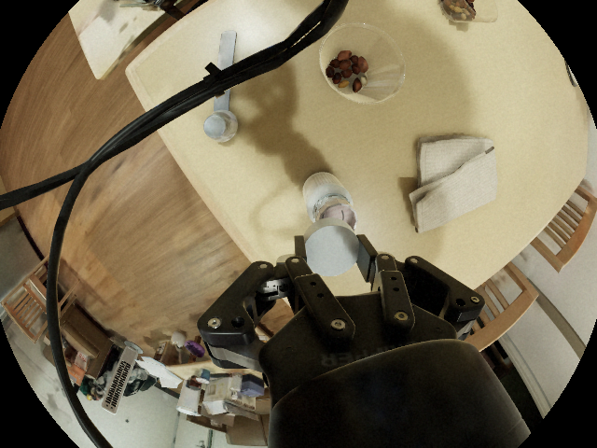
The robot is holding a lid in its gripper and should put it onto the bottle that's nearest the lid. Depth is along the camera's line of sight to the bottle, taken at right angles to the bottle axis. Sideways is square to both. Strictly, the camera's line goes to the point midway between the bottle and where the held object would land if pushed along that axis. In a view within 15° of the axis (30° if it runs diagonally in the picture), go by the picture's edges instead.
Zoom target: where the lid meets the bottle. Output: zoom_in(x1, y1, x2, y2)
zoom_in(250, 170, 390, 310)
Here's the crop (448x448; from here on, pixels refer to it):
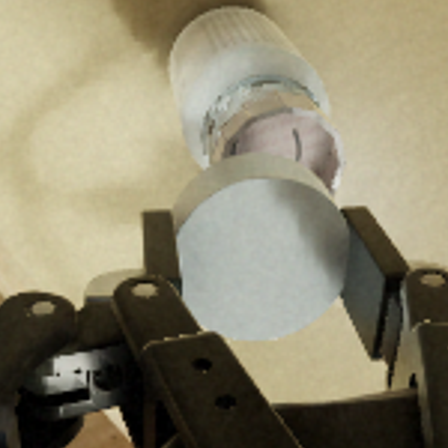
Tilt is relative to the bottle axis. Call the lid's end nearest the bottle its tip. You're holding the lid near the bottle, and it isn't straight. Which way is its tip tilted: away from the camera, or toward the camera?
away
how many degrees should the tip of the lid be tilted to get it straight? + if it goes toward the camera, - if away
+7°
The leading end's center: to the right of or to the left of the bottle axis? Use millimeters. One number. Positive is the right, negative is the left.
-14.6
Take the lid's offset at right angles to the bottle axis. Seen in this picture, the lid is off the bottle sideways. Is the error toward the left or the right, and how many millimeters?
Toward the left, 14.6 mm
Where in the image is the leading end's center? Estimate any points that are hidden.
(252, 234)
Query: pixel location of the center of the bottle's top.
(283, 168)
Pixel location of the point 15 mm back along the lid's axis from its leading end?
(262, 261)
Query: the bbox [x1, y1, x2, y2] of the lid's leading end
[167, 152, 336, 307]
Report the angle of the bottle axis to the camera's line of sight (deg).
30 deg
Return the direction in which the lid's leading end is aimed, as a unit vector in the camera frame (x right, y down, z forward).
[-0.02, -0.35, 0.94]
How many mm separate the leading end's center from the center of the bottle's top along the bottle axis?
26.0 mm
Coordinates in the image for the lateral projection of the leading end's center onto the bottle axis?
(305, 213)
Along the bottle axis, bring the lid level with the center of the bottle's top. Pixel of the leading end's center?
(236, 186)
